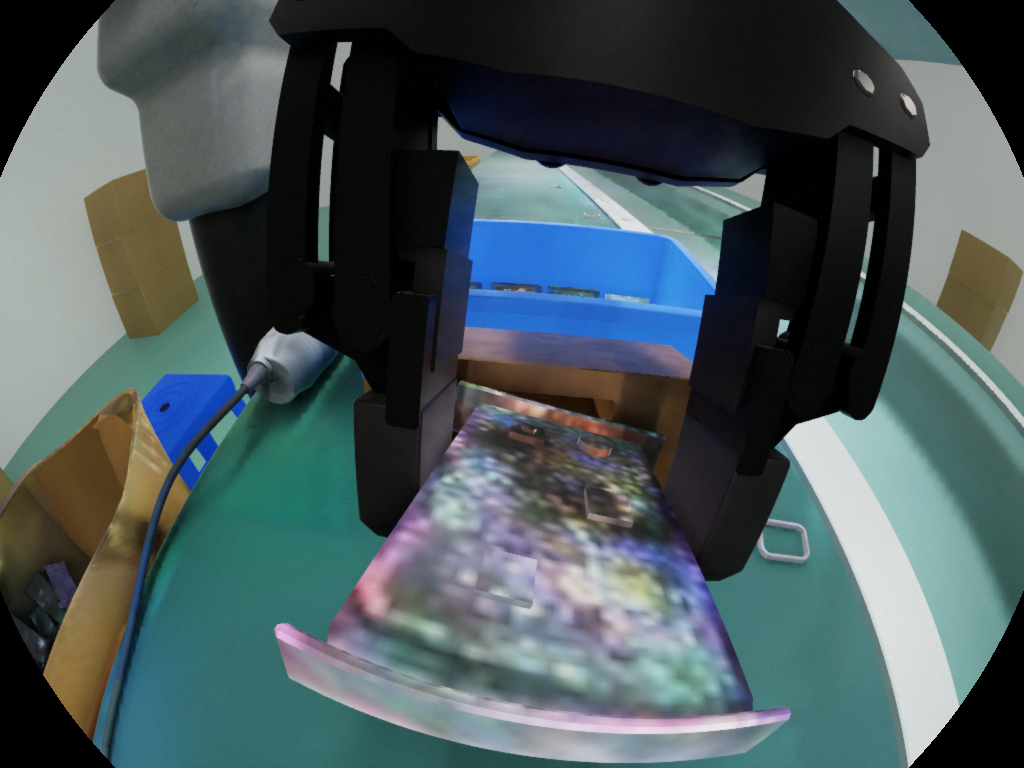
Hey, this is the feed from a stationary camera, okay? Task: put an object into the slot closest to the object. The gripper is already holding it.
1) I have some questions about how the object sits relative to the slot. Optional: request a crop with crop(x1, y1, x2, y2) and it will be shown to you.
crop(390, 318, 840, 768)
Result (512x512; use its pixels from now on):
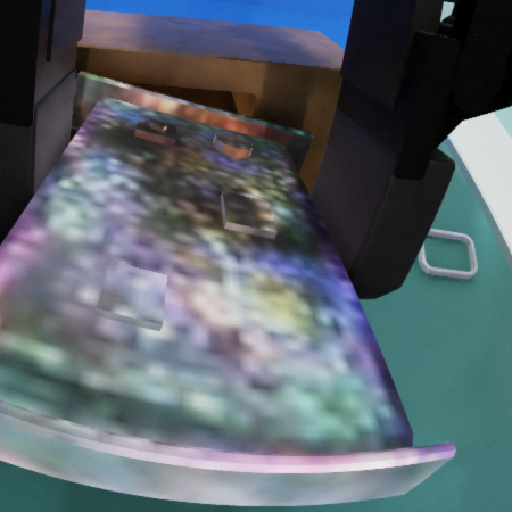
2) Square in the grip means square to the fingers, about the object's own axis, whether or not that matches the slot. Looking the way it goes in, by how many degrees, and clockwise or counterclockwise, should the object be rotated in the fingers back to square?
It should be rotated 6.5° counterclockwise back to square.
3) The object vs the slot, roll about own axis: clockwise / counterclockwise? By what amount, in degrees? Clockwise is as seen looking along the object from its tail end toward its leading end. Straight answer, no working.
10.0° clockwise
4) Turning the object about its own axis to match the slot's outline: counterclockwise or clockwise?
counterclockwise
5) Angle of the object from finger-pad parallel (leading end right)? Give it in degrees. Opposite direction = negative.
0.0
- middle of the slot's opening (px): (135, 111)
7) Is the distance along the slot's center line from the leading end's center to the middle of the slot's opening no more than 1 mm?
no
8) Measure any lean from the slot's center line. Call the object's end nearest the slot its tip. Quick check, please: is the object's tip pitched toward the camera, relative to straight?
No
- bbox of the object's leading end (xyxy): [68, 69, 312, 183]
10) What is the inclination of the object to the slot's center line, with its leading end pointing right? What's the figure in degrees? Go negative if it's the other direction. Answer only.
1.1
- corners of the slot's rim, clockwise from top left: (23, 72), (256, 93), (247, 148), (25, 125)
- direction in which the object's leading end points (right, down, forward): [0.11, -0.23, 0.97]
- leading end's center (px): (191, 129)
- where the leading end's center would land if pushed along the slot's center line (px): (190, 118)
